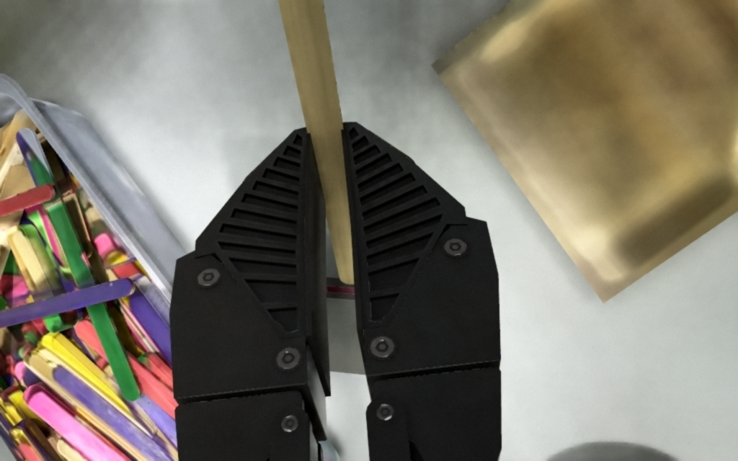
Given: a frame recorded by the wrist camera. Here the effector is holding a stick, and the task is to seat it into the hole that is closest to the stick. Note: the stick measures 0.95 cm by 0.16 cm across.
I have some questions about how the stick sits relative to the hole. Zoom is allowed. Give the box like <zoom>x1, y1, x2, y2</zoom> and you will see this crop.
<zoom>310, 200, 430, 320</zoom>
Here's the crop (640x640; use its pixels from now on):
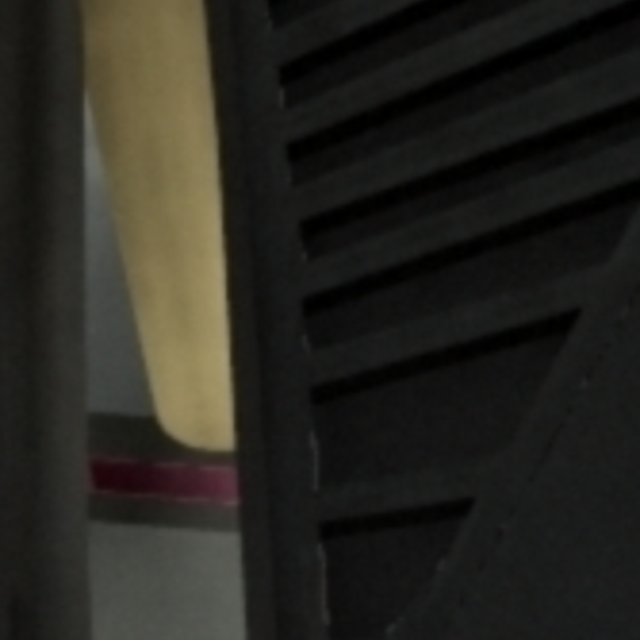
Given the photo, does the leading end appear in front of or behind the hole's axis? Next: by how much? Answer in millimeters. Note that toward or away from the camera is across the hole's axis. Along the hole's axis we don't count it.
Behind, 2 mm
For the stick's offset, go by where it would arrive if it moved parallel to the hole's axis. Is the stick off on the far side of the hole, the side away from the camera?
Yes
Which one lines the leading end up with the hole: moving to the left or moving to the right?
Left
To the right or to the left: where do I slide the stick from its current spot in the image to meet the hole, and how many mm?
To the left, 5 mm
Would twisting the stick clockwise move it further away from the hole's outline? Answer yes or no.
No
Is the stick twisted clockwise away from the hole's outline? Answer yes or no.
No
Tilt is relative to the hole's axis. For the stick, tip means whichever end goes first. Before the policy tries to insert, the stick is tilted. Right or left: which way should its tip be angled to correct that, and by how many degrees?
Left, 2 degrees
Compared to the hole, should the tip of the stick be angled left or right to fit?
Left.
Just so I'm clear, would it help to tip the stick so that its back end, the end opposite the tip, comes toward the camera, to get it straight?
No
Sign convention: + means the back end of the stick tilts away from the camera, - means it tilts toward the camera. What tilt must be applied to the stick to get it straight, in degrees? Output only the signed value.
+4
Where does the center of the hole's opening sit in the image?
(161, 480)
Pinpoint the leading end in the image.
(237, 439)
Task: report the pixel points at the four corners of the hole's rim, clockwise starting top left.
(88, 459), (243, 471), (236, 501), (80, 489)
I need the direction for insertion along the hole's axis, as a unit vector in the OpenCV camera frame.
[0.07, 0.72, 0.69]
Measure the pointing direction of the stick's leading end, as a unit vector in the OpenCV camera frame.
[0.09, 0.66, 0.75]
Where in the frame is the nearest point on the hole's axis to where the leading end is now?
(160, 470)
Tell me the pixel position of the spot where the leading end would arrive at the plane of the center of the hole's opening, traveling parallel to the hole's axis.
(238, 449)
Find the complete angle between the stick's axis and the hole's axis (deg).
5°
